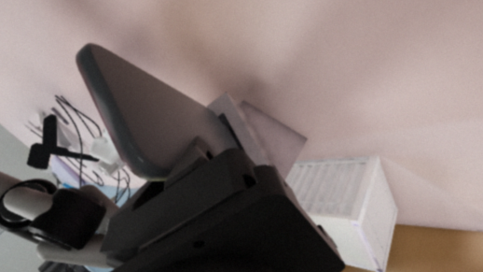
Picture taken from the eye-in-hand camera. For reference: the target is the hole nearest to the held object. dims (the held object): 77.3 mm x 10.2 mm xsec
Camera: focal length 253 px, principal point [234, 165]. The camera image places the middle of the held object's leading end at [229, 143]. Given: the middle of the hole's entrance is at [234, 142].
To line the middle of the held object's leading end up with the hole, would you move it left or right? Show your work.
Leading end at [229, 143], hole at [234, 142]
Gap along the axis ≈ 6.2 mm
Pushed straight in, it lands at [231, 145]
Its miss has a component of 2.7 px left
Scale that way ≈ 0.85 px/mm
Offset = 2.7 / 0.85 = 3.2 mm
Answer: right

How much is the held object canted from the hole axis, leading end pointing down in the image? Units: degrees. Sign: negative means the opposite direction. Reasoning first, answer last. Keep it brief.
Leading end at [229, 143]
50 mm back along its center line: [209, 137]
If it were straight, that would be at [205, 128]
The difference has a component of 9.1 px down in the image
At about 1.08 px/mm, that's 9.1 / 1.08 = 8.4 mm
Its rear end leans asin(8.4 / 50) = 10° that way, so its leading end points up in the image
Answer: -10

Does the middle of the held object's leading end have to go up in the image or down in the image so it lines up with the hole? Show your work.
Leading end at [229, 143], hole at [234, 142]
Gap along the axis ≈ 6.2 mm
Pushed straight in, it lands at [231, 145]
Its miss has a component of 2.2 px down in the image
Scale that way ≈ 0.89 px/mm
Offset = 2.2 / 0.89 = 2.5 mm
Answer: up

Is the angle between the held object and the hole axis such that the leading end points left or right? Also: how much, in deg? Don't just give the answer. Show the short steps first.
Leading end at [229, 143]
50 mm back along its center line: [209, 137]
If it were straight, that would be at [205, 128]
The difference has a component of 3.9 px right
At about 1.0 px/mm, that's 3.9 / 1.0 = 3.9 mm
Its rear end leans asin(3.9 / 50) = 4° that way, so its leading end points left
Answer: left, 4°

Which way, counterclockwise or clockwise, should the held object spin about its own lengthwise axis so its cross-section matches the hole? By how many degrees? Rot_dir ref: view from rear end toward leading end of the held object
counterclockwise, 1°

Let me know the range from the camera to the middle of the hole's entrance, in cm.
27.5 cm

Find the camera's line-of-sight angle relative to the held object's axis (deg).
21°

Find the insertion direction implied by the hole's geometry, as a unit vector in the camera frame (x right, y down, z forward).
[0.40, 0.19, 0.90]

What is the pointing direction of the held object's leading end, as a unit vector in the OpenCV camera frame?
[0.32, 0.03, 0.95]
